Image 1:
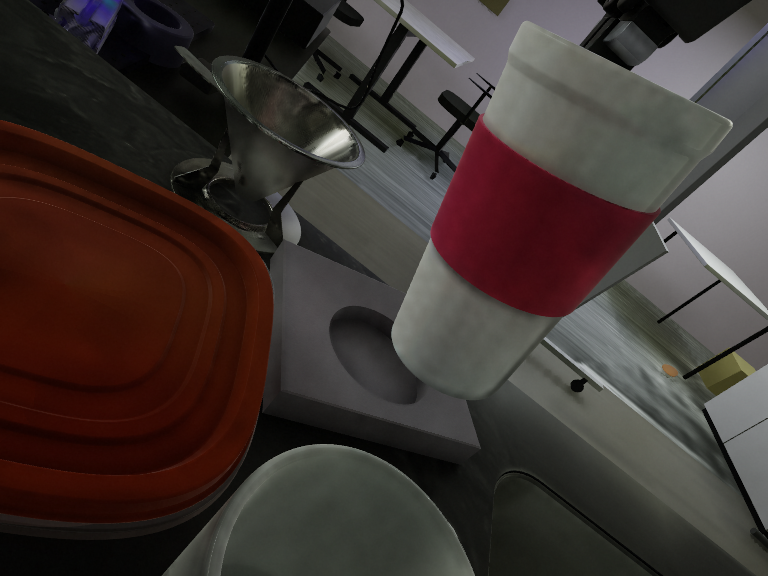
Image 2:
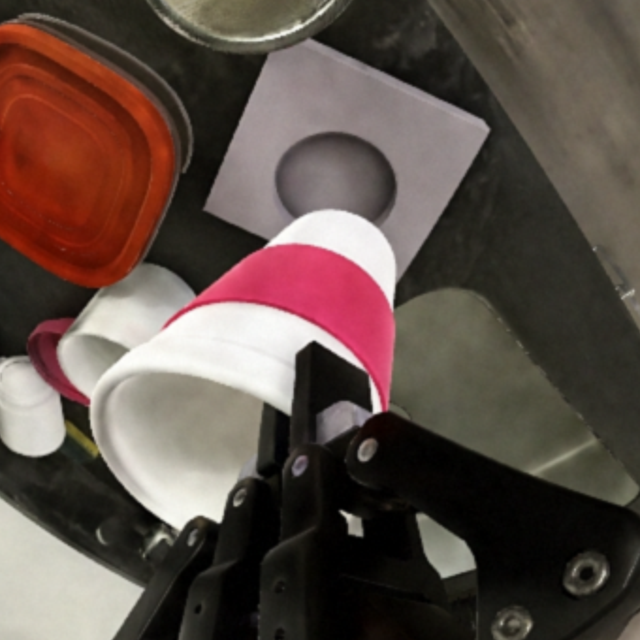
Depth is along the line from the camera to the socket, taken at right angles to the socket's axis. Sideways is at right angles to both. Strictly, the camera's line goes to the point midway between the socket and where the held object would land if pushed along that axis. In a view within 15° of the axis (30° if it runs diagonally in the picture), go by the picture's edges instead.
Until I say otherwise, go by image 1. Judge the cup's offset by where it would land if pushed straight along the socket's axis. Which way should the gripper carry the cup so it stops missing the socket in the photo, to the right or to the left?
It should carry it to the left.

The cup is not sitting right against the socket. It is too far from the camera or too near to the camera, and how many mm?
Too near to the camera, by 9.4 mm.

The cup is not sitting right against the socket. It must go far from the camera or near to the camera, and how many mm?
Far from the camera, by 9.4 mm.

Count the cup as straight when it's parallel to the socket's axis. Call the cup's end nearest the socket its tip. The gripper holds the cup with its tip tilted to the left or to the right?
The tip is tilted to the right.

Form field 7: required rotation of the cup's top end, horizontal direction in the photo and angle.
Right, 12°
